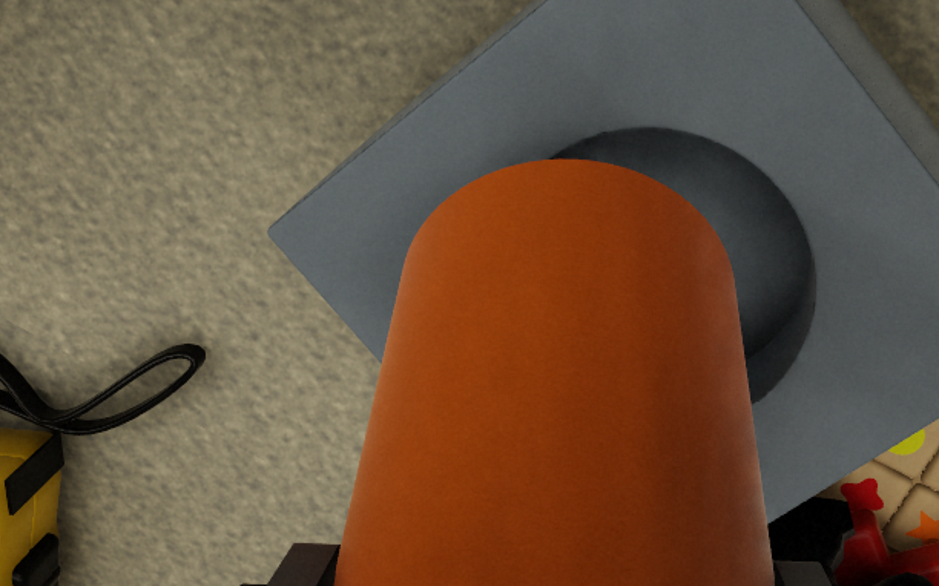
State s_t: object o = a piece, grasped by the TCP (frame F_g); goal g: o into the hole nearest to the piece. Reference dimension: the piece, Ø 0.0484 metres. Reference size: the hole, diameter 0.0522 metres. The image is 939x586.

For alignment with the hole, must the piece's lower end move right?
Yes

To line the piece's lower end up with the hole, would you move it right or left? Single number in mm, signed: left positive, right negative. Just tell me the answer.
-11.3

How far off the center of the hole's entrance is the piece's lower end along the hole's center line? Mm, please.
21.3 mm

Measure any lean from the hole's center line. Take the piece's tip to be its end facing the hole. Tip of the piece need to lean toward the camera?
No

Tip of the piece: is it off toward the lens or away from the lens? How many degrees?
Toward the lens, 12°

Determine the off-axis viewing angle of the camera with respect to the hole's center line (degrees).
22 deg

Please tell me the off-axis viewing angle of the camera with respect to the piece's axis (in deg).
37 deg

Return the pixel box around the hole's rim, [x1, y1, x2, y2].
[491, 130, 815, 431]

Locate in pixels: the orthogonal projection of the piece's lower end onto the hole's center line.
[636, 339]

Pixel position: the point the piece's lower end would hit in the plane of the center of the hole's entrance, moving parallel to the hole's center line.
[587, 249]

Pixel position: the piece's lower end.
[567, 299]

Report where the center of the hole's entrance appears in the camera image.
[649, 286]

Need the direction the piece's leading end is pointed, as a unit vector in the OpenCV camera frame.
[0.02, -0.55, 0.84]

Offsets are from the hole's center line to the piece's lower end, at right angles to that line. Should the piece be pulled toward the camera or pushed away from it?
pushed

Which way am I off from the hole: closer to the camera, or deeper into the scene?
Closer to the camera.

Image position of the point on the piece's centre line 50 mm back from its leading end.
[556, 563]
